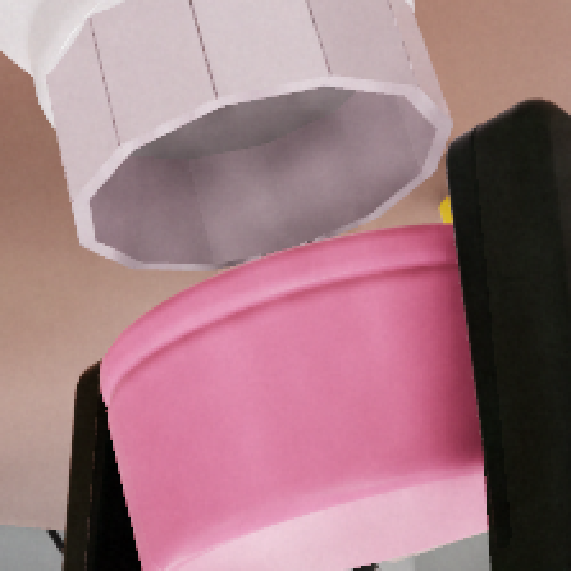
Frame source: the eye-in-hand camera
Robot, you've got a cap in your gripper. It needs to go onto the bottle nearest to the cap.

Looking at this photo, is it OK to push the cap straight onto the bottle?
No. Move the cap 1.5 mm left and 6.0 mm toward the camera. Then guide it straight on.
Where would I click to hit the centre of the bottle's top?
x=262, y=185
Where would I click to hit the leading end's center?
x=318, y=320
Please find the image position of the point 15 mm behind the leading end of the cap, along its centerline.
x=365, y=486
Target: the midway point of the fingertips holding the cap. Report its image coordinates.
x=347, y=282
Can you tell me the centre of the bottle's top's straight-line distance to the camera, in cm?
11.0 cm
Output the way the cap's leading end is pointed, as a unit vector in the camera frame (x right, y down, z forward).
[-0.22, -0.90, 0.38]
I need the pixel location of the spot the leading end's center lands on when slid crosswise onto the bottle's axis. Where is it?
x=295, y=303
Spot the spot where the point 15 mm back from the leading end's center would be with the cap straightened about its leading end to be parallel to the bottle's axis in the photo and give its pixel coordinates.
x=366, y=485
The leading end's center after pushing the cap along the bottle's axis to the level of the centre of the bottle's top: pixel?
x=286, y=208
